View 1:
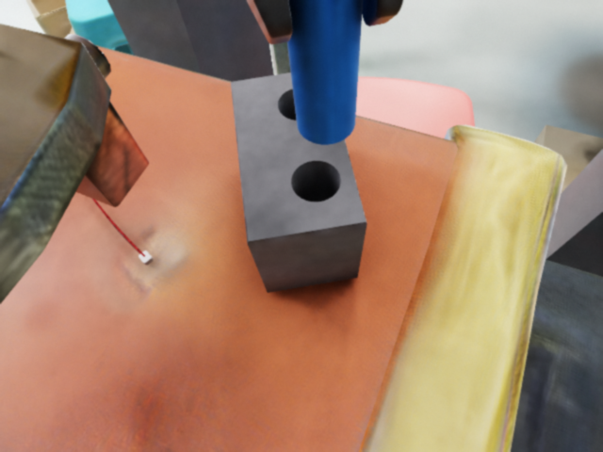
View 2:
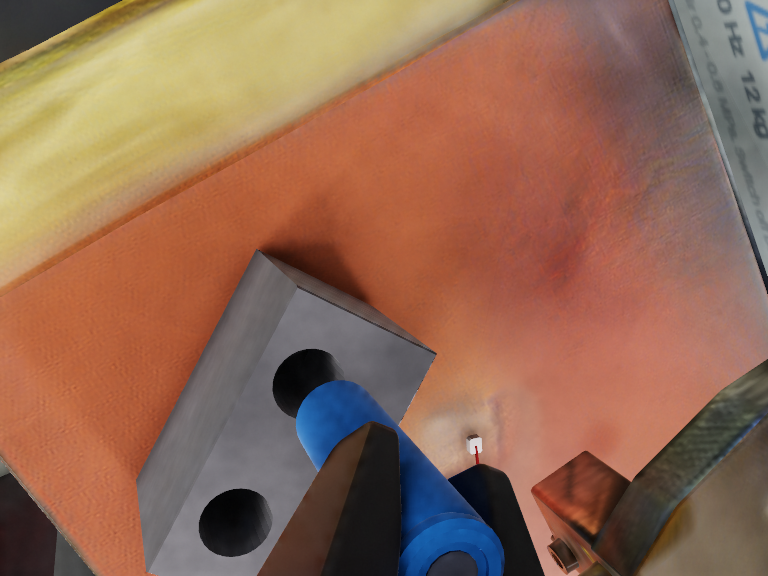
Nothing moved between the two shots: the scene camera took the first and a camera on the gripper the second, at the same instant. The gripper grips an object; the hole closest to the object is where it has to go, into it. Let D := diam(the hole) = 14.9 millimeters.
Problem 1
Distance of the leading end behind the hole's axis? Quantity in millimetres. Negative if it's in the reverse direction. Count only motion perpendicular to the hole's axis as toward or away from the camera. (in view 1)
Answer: -1.1
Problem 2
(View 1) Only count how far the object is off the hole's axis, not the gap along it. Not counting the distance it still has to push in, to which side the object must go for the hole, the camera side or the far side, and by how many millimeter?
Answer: To the far side, 1.1 mm.
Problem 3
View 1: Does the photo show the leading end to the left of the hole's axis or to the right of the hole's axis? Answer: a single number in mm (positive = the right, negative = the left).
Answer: 3.2
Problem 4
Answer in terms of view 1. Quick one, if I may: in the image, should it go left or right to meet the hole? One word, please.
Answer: left
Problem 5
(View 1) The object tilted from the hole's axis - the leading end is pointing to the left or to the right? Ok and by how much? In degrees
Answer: right, 1°
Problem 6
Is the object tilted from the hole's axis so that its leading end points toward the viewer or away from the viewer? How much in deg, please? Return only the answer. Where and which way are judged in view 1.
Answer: toward, 1°
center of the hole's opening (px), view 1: (315, 180)
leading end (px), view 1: (326, 124)
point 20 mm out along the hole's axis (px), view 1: (313, 137)
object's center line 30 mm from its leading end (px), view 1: (322, 9)
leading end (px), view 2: (335, 417)
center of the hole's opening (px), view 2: (309, 384)
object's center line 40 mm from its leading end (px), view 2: (421, 534)
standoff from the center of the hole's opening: 26.0 mm
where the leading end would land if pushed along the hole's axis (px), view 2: (300, 371)
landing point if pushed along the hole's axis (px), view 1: (326, 183)
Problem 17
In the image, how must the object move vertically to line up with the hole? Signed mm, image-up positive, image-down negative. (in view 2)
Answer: -2.9 mm
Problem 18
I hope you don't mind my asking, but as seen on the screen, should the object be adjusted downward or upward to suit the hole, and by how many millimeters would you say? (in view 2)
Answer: Downward, 2.9 mm
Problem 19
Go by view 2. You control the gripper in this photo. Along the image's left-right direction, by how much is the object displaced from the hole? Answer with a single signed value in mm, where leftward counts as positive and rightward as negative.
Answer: +1.8 mm
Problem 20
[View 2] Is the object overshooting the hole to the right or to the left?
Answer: left
